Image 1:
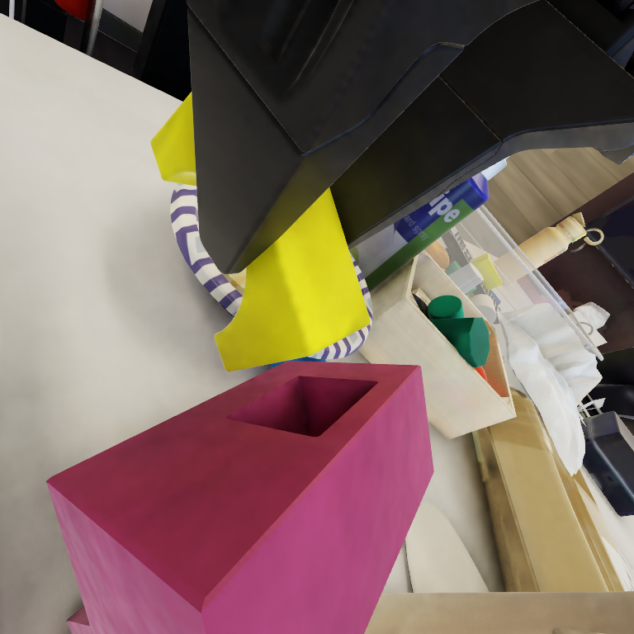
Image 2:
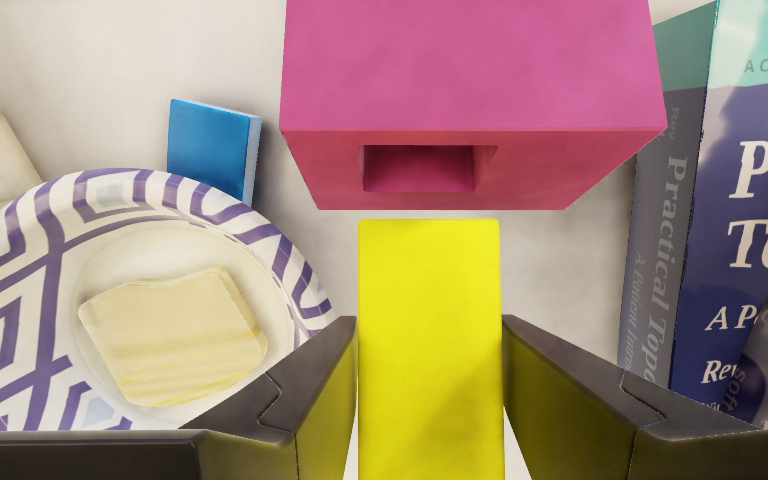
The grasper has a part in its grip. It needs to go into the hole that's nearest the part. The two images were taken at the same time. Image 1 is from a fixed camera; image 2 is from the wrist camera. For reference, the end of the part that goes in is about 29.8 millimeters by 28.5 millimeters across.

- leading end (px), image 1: [302, 347]
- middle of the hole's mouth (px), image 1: [305, 398]
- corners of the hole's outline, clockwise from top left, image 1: [223, 418], [297, 375], [379, 381], [317, 438]
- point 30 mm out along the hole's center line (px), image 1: [286, 289]
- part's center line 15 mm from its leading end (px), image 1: [284, 293]
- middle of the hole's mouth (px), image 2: [422, 171]
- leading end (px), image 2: [424, 224]
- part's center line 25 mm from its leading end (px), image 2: [425, 331]
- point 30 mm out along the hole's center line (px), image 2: [425, 291]
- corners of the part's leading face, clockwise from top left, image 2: [357, 218], [501, 217], [476, 230], [365, 230]
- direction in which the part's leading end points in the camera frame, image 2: [0.00, -1.00, 0.07]
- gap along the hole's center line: 14.4 mm
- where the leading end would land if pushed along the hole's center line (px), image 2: [423, 168]
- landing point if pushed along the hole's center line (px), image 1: [311, 399]
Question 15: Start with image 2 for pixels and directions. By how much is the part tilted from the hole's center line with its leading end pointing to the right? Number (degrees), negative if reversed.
+1
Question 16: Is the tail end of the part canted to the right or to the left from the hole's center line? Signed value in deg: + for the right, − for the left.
-1
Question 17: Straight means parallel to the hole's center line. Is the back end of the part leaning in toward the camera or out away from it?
away
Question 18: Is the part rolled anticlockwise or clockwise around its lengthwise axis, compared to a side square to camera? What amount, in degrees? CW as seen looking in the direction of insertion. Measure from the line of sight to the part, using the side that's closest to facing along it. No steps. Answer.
4° clockwise
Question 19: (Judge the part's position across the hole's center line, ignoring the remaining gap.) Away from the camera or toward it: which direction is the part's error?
Toward the camera.
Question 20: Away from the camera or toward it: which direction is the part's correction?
Away from the camera.
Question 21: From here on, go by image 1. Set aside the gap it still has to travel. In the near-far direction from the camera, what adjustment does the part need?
Move it farther from the camera.
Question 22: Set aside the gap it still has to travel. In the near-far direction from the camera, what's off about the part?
It's too near the camera.
